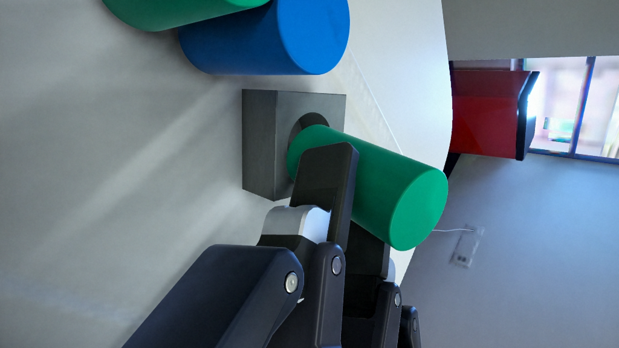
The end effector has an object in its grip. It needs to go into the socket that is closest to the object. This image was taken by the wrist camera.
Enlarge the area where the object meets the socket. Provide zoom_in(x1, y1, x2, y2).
zoom_in(150, 0, 480, 330)
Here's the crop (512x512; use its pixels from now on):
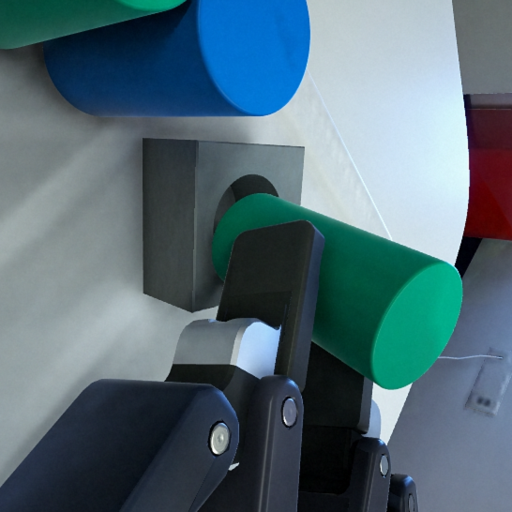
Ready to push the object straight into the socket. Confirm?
Not yet. Tilt the object's tail end 10° up in the image and 8° away from the camera, pivoting on its leading end. Shift the object 4.8 mm up in the image and 3.9 mm away from the camera. Then slide it straight in.
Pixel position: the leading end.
(252, 241)
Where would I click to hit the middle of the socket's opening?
(250, 224)
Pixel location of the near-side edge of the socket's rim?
(214, 216)
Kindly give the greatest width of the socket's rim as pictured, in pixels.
100 px
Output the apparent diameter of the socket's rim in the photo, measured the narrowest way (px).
67 px
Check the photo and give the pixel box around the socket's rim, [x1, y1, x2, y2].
[213, 174, 281, 273]
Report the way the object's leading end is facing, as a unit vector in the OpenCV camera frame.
[-0.58, -0.35, 0.73]
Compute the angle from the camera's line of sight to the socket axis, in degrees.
48°
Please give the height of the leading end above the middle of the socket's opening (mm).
6.0 mm
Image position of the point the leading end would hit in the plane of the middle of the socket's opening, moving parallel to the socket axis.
(238, 238)
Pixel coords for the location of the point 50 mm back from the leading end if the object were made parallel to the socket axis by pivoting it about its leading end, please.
(412, 277)
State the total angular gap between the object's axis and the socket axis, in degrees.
12°
